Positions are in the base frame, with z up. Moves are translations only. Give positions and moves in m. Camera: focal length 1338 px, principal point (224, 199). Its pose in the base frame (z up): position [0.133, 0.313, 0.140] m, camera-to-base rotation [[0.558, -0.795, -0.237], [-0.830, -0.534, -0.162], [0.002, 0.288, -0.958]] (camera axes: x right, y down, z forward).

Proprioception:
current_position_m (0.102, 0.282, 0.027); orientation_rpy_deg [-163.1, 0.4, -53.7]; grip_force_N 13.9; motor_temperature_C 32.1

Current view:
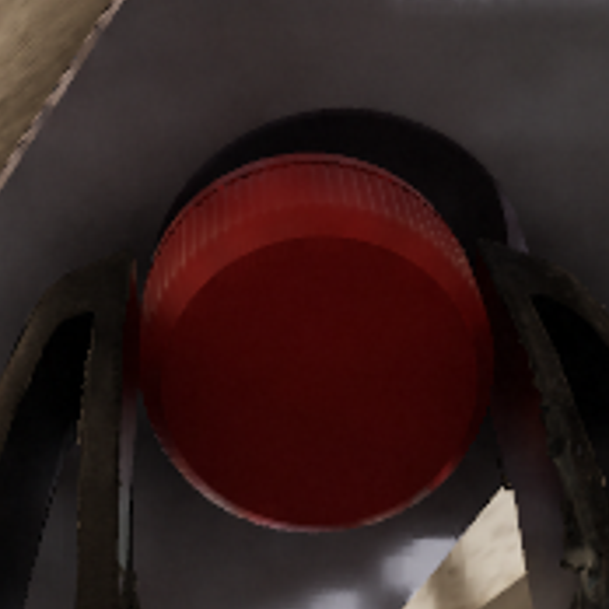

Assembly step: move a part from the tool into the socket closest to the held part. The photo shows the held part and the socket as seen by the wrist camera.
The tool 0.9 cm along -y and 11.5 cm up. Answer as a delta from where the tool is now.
(0.000, -0.009, 0.115)
